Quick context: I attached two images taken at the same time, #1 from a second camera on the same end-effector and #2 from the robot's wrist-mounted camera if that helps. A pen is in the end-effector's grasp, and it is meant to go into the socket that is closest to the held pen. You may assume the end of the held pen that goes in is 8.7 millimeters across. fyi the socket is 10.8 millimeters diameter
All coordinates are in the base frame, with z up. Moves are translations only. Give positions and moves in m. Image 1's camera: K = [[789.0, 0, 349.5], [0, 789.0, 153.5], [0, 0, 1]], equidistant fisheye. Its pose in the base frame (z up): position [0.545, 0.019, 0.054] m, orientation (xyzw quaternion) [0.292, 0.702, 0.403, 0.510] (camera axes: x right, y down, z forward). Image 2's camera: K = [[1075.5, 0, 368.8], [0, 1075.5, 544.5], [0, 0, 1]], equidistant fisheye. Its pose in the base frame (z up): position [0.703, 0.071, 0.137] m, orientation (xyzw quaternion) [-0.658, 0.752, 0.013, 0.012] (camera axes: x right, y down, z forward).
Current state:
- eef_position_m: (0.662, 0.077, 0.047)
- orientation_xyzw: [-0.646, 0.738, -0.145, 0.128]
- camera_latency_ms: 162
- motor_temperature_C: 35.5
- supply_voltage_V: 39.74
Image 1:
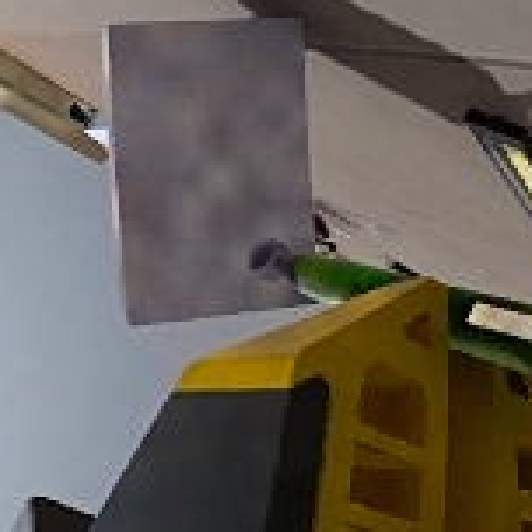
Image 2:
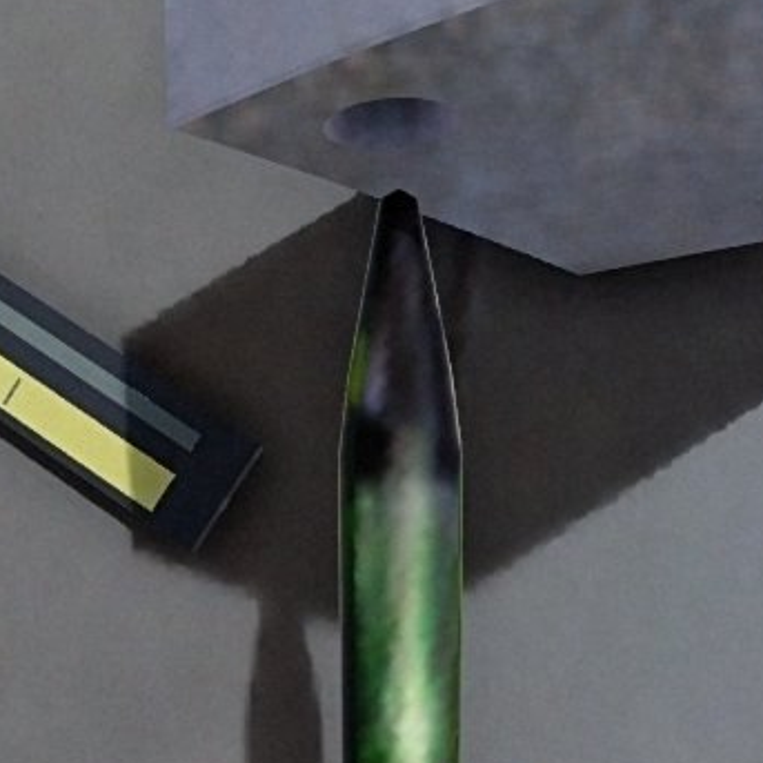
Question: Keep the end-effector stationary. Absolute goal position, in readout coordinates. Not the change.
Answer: (0.662, 0.077, 0.047)
